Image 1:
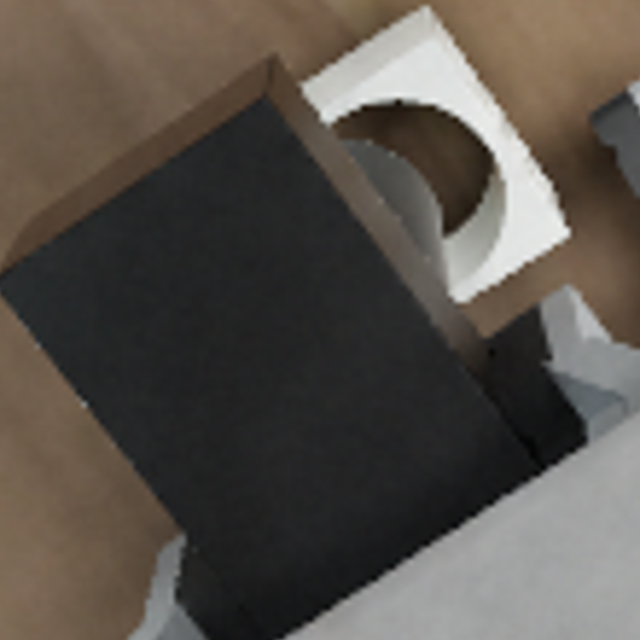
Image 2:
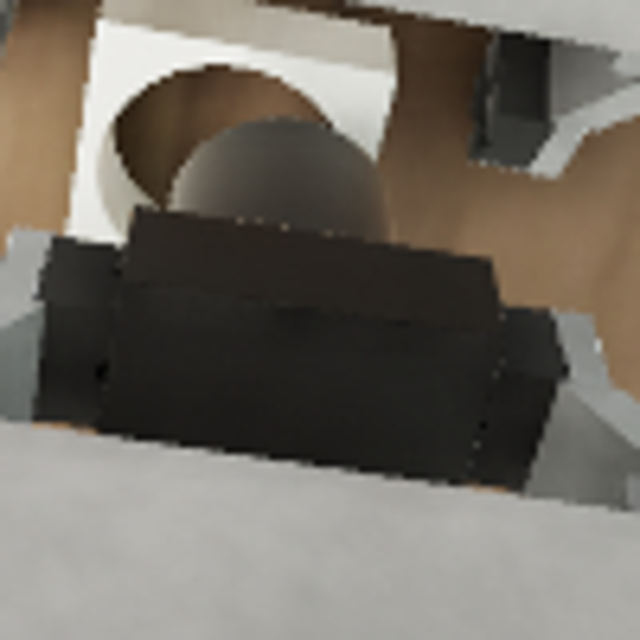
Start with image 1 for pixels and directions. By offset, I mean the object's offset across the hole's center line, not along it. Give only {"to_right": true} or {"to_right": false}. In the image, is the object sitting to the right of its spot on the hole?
{"to_right": false}

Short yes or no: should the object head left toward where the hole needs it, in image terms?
No

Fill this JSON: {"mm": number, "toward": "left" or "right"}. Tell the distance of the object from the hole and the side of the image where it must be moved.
{"mm": 10.1, "toward": "right"}

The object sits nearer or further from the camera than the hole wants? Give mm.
Further, 3.1 mm.

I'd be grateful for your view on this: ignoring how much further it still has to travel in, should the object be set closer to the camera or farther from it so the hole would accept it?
closer
